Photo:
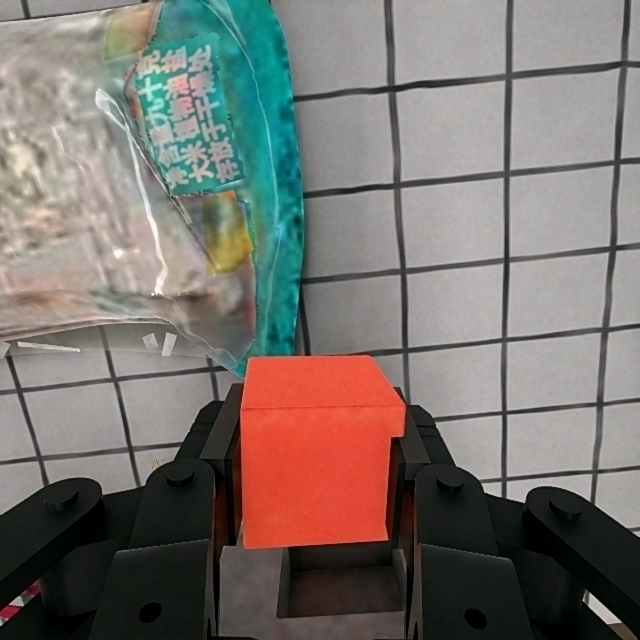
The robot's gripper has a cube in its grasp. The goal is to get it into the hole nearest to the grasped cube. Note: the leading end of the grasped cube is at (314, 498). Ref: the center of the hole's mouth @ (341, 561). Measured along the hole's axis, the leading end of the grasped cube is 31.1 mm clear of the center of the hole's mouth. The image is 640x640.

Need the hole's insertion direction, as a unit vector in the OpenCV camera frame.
[0.07, 0.97, 0.25]
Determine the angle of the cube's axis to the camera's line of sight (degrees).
54
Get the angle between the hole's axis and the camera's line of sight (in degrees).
46
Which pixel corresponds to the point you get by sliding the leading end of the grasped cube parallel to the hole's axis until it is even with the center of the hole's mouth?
(321, 591)
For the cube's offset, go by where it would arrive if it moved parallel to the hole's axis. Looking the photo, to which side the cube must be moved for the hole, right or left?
Right
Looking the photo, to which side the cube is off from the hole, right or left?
Left
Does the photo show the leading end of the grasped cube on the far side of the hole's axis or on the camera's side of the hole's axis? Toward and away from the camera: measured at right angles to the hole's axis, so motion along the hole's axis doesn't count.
Camera's side
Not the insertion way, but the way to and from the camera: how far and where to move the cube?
10.3 mm farther from the camera
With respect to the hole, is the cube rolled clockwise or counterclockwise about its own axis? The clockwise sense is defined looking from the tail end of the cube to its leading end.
Counterclockwise
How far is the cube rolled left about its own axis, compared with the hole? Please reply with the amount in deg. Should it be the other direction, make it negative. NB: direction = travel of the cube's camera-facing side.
-6
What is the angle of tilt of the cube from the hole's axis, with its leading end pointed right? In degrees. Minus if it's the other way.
-5
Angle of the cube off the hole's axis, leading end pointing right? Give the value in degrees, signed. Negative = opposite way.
-5
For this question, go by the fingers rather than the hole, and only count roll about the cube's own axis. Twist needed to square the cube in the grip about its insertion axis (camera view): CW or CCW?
CW
